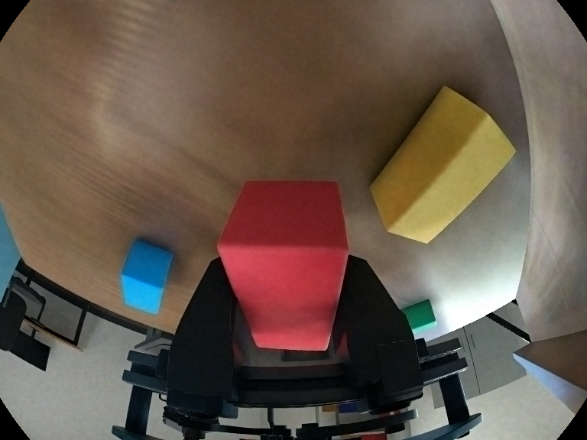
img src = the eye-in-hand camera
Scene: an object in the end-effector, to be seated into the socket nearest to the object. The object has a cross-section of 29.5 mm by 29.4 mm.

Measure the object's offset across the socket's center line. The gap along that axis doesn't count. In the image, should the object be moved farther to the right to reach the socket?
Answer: Yes

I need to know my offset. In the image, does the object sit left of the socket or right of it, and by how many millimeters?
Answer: Left of it, 7 mm

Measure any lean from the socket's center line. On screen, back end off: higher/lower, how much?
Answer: Higher, 8°

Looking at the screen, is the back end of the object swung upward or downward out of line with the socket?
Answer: upward

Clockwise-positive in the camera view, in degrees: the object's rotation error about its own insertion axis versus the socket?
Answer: 6°

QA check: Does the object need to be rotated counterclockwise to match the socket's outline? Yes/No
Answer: Yes

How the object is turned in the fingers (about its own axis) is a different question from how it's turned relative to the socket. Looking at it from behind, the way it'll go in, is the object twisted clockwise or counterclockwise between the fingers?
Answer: clockwise
